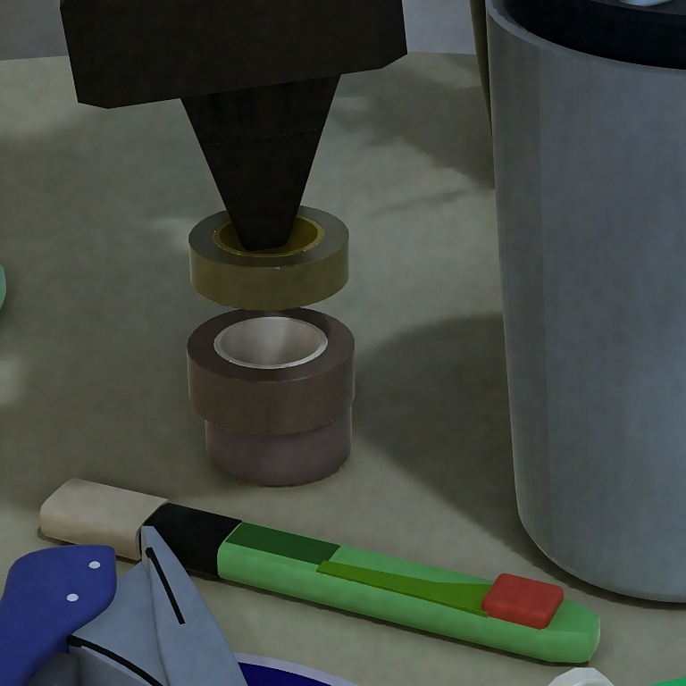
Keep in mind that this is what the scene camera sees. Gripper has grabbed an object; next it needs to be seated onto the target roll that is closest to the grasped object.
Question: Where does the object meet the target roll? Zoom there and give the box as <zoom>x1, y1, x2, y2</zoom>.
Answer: <zoom>140, 180, 460, 500</zoom>
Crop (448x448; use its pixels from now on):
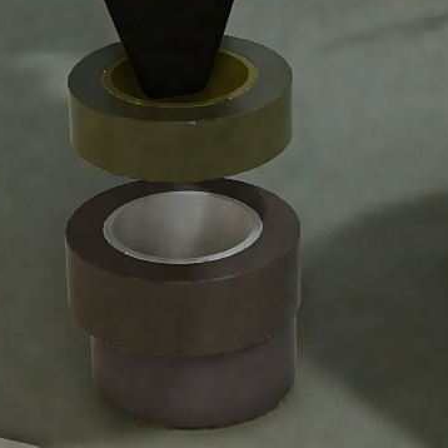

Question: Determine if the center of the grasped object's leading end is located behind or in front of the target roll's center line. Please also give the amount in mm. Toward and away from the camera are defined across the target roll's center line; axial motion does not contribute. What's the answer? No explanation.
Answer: In front, 3.7 mm

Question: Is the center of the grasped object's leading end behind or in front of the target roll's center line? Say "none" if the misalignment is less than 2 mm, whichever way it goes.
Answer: In front

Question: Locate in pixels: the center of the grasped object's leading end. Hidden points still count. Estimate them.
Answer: (182, 134)

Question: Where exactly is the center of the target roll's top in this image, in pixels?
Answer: (182, 225)

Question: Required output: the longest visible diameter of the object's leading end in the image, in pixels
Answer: 222 px

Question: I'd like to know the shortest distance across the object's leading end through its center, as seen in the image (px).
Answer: 93 px

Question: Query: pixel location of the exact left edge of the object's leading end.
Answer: (70, 138)

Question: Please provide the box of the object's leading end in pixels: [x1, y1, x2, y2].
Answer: [71, 89, 293, 183]

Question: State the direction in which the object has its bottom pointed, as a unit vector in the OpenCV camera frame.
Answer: [0.02, 0.89, 0.45]

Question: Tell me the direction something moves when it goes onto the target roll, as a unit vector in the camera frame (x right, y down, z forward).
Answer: [0.01, 0.89, 0.46]

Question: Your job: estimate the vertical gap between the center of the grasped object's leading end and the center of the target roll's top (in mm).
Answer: 19.3 mm

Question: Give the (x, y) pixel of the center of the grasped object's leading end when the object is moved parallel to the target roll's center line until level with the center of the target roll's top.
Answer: (184, 235)
